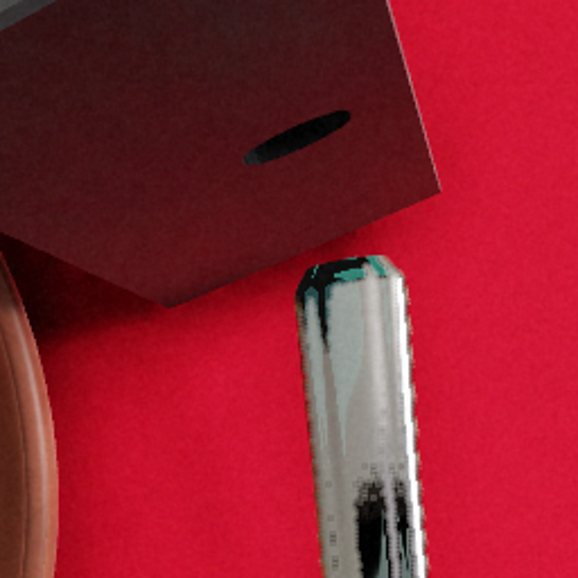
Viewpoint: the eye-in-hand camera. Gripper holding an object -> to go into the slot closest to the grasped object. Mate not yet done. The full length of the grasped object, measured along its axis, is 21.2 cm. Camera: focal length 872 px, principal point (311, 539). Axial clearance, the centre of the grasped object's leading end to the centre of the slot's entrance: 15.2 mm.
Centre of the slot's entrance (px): (296, 138)
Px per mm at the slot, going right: 10.2
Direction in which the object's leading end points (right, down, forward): [-0.07, -0.99, 0.10]
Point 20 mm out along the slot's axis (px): (361, 329)
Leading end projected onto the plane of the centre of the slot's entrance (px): (294, 108)
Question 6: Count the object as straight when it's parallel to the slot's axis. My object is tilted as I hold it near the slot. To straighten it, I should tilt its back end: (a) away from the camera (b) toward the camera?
a
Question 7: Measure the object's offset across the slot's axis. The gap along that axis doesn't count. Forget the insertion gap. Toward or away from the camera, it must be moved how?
Away from the camera
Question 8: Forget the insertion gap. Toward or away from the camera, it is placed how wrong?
Too much toward the camera
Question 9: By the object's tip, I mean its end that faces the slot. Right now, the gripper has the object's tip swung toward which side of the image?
Right
